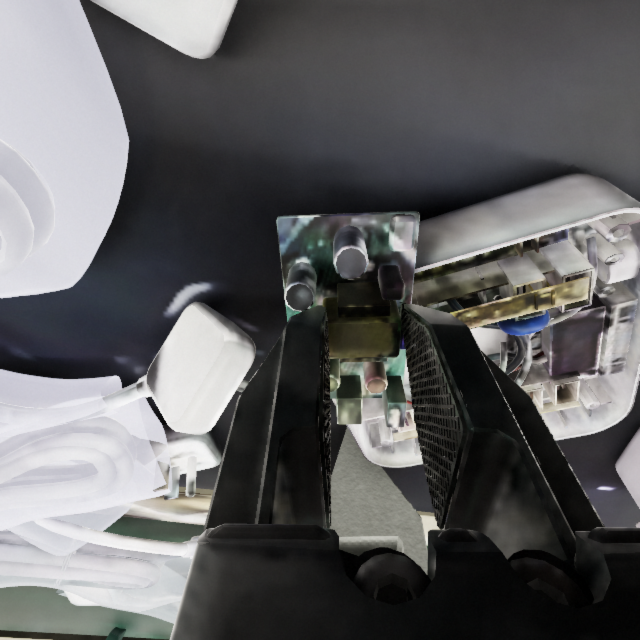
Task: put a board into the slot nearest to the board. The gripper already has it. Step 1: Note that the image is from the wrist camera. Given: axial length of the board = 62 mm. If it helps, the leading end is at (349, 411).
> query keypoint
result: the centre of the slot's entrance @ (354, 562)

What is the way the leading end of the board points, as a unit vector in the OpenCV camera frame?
[0.04, 0.84, 0.55]
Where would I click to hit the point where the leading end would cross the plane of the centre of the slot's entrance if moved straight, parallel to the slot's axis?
(354, 503)
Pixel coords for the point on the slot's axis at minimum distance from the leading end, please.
(348, 479)
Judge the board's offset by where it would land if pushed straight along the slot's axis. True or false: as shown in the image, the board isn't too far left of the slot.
True
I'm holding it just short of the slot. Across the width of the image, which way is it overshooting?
To the right.
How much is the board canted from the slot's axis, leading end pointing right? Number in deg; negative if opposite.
-2
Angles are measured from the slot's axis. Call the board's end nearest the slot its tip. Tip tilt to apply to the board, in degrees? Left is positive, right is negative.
-2°
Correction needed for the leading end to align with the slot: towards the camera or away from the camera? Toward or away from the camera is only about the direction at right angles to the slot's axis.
Towards
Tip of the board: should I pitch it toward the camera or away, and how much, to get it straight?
Away, 7°
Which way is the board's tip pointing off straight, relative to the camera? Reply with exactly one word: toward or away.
toward
